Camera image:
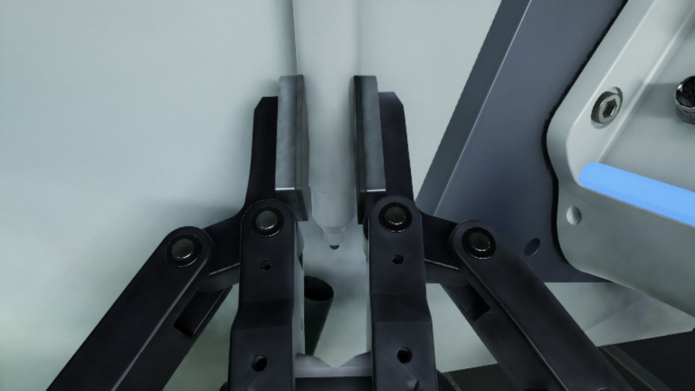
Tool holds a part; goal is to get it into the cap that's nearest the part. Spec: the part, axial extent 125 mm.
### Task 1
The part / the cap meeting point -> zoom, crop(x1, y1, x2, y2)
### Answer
crop(250, 160, 410, 320)
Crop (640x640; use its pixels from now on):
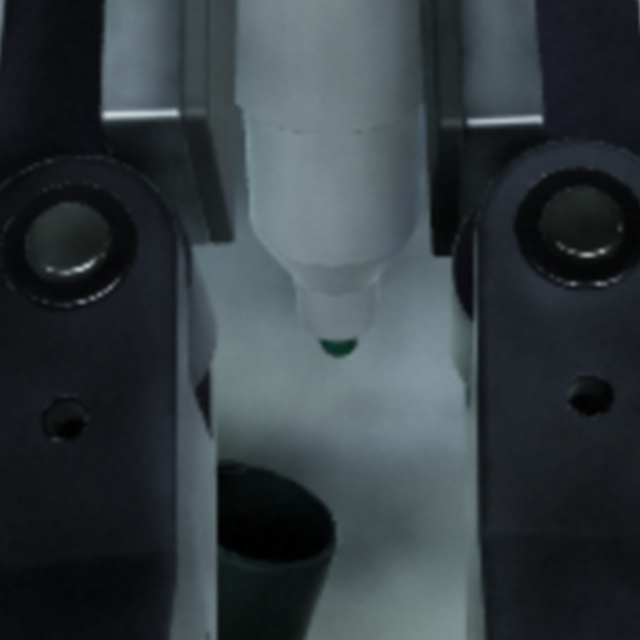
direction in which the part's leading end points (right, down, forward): [0.00, 0.83, 0.56]
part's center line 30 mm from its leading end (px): [331, 80]
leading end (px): [339, 351]
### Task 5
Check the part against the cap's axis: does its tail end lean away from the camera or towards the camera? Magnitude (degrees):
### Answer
towards, 16 degrees
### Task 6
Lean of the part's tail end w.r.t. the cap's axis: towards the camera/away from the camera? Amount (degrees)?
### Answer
towards, 16 degrees
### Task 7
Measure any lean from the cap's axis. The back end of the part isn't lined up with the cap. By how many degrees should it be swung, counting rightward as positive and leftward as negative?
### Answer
+16°
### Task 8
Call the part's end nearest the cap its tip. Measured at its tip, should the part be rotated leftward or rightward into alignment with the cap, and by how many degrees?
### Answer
Leftward, 16°
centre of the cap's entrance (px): [257, 513]
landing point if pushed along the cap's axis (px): [285, 507]
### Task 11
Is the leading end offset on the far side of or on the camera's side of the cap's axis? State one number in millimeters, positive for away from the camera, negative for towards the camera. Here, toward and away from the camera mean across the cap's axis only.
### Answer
3
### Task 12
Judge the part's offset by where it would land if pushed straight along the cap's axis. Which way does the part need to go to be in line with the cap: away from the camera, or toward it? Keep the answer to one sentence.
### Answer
It needs to go toward the camera.
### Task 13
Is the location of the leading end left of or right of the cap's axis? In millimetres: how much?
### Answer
right, 2 mm
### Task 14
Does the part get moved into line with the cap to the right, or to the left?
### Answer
left
